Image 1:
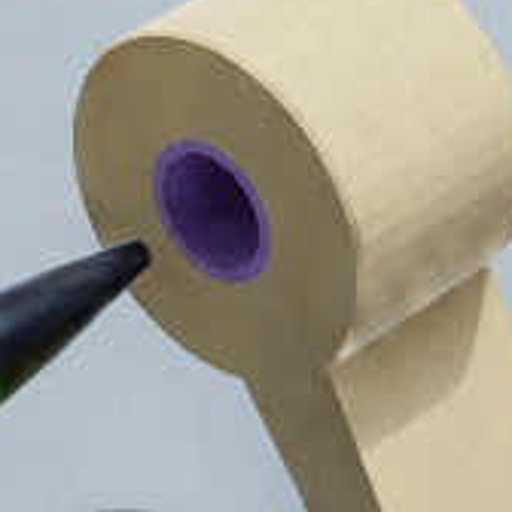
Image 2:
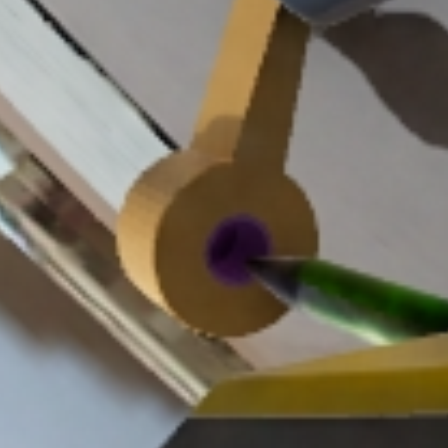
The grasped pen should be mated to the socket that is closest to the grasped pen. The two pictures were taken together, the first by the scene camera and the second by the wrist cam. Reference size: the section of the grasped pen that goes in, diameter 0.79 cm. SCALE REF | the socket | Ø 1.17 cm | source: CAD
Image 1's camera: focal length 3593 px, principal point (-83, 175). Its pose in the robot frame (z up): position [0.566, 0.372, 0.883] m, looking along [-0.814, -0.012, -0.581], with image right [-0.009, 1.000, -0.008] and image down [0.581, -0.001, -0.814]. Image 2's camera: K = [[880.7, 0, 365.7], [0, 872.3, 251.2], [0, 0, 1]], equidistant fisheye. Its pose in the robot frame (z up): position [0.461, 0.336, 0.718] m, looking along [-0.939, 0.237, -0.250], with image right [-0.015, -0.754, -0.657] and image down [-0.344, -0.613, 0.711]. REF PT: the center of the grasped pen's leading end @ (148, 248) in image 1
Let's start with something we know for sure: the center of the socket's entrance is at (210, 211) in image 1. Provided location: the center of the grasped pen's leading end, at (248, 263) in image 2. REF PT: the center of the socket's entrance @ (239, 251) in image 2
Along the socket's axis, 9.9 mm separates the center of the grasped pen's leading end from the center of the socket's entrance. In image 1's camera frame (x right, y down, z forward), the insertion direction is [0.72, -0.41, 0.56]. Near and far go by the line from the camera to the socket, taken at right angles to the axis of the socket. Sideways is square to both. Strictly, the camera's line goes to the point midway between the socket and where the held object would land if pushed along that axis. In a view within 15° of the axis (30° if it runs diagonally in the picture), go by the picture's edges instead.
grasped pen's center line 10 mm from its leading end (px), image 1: (65, 300)
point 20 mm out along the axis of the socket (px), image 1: (54, 306)
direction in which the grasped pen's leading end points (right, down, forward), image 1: [0.76, -0.45, 0.48]
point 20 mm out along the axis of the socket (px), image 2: (286, 274)
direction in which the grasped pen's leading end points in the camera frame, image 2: [-0.61, -0.17, 0.77]
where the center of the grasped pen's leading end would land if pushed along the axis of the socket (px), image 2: (227, 252)
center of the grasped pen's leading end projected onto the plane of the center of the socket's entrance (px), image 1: (225, 201)

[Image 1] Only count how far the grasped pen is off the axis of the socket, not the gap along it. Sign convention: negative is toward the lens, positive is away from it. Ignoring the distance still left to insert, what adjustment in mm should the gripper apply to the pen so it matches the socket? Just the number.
2.6

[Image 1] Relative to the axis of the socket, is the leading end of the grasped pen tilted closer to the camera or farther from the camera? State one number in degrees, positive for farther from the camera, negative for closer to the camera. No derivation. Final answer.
-6

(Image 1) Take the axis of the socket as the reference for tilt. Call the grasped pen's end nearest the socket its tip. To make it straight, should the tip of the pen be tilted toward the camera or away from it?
The tip should be tilted 6° away from the camera.

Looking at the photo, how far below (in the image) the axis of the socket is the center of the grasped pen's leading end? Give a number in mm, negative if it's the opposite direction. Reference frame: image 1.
-0.1

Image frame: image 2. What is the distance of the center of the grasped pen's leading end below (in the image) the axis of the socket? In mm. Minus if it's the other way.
1.3
